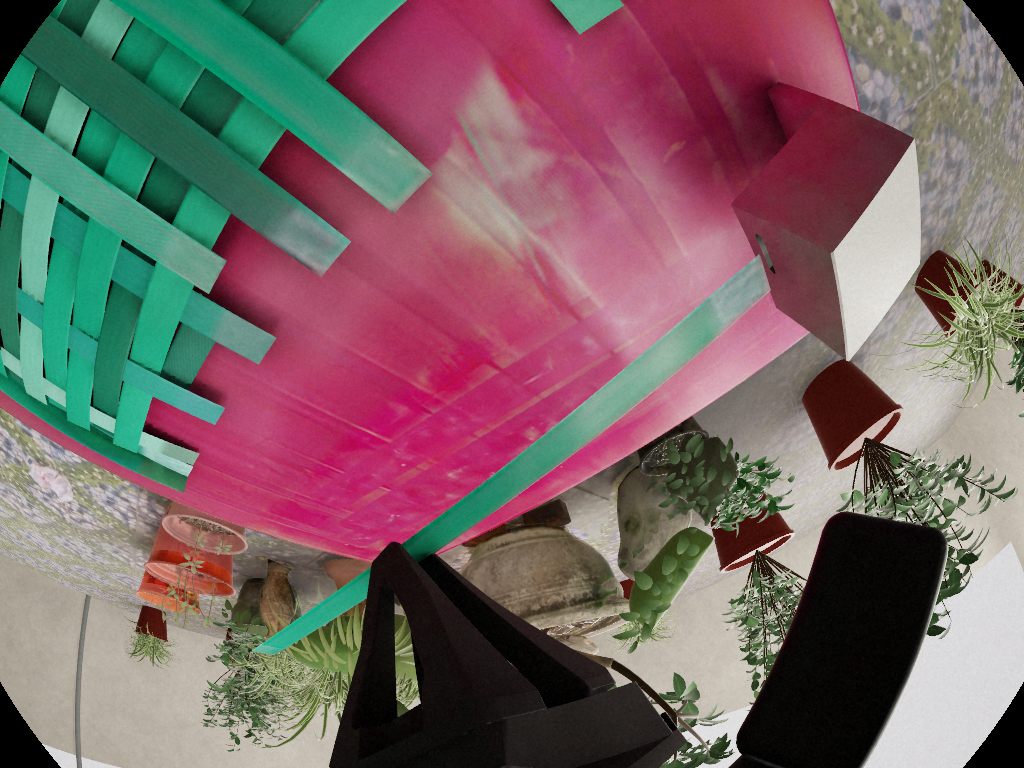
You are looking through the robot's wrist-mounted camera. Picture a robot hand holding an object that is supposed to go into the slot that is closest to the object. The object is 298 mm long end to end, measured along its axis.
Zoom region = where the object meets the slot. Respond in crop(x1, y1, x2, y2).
crop(610, 190, 840, 420)
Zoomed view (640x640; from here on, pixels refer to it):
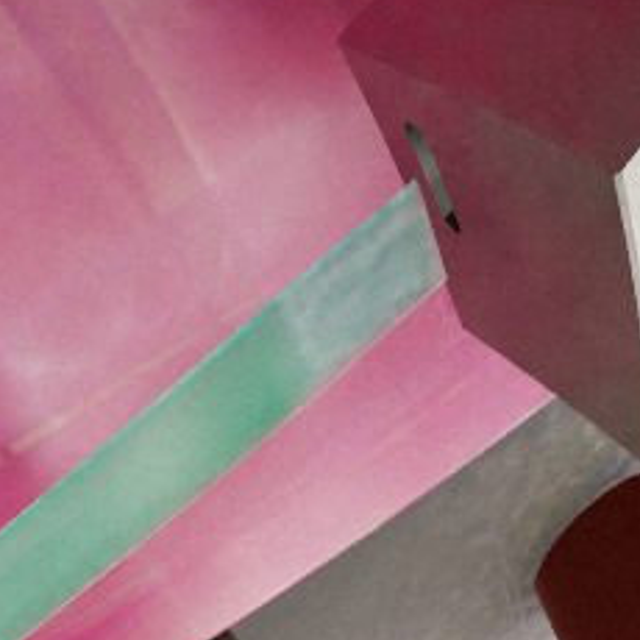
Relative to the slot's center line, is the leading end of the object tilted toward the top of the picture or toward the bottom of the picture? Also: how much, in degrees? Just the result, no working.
down, 4 degrees
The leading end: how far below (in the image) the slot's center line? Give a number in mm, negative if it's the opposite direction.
3.1
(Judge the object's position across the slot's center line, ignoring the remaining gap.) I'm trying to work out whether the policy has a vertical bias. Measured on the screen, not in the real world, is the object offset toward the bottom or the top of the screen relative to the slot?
Bottom
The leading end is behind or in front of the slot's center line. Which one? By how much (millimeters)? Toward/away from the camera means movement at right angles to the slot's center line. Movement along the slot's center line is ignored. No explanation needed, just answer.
in front, 4.6 mm
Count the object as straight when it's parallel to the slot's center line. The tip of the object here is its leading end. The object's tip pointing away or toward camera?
away
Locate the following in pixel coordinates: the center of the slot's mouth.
(436,181)
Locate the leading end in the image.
(432,231)
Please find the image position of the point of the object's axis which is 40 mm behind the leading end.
(143,491)
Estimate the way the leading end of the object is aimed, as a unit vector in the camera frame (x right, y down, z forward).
[0.72, -0.64, -0.26]
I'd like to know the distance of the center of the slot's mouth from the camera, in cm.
12.7 cm
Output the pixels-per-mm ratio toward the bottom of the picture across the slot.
9.7
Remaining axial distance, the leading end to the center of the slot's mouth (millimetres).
6.2 mm
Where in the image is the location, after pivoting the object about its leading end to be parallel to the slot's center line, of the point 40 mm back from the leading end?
(163,515)
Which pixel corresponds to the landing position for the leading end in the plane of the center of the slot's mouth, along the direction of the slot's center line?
(468,190)
